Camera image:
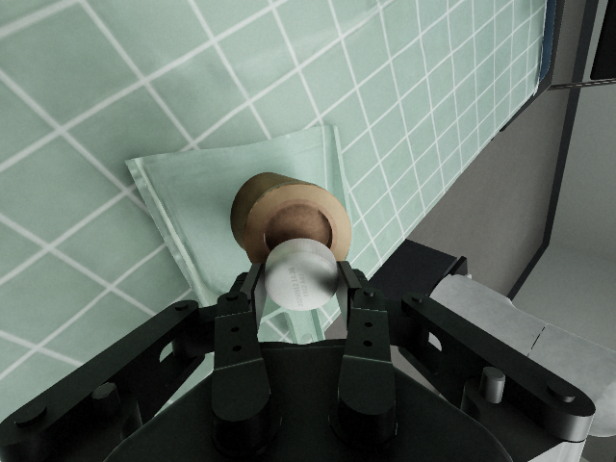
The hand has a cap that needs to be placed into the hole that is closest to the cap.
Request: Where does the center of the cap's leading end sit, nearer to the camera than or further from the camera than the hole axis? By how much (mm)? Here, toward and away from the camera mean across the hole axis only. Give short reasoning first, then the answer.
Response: Leading end at (301, 267), hole at (298, 238)
Gap along the axis ≈ 12.1 mm
Pushed straight in, it lands at (299, 259)
Its miss has a component of 21.1 px further from the camera
Scale that way ≈ 1.49 px/mm
Offset = 21.1 / 1.49 = 14.2 mm
Answer: 14.2 mm further
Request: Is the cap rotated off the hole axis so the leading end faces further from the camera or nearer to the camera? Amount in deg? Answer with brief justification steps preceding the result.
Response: If it were straight, the cap would be seen about 24° from end-on
It's seen about 39° from end-on
Its tail end leans 39 - 24 = 15° further from the camera, so its leading end points nearer to the camera
Answer: 15° nearer
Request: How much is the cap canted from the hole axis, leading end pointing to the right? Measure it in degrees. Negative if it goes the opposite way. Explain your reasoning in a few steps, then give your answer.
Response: Leading end at (301, 267)
10 mm back along its center line: (301, 278)
If it were straight, that would be at (302, 274)
The difference has a component of 2.2 px to the left
At about 1.79 px/mm, that's 2.2 / 1.79 = 1.2 mm
Its tail end leans asin(1.2 / 10) = 7° that way, so its leading end points to the right
Answer: 7
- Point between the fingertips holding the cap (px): (300, 281)
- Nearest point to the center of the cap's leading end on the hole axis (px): (300, 244)
